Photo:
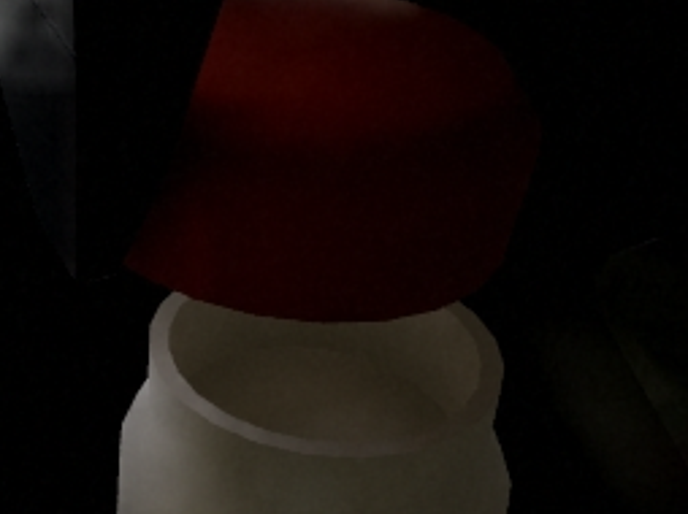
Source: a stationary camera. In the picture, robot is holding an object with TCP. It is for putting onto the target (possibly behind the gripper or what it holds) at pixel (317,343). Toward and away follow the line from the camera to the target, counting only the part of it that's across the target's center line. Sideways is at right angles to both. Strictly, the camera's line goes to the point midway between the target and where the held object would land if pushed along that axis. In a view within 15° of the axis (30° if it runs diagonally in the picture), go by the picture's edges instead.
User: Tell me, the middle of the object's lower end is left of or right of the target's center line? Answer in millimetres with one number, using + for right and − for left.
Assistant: -5.4

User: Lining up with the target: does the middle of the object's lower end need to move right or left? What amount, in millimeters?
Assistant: 5.4 mm right

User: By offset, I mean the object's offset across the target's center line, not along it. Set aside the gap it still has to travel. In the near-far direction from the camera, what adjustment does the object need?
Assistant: Move it nearer the camera.

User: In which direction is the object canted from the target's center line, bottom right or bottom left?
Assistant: left
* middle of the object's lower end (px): [276, 201]
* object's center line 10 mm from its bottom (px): [294, 113]
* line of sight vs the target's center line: 53.0°
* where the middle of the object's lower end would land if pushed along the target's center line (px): [266, 310]
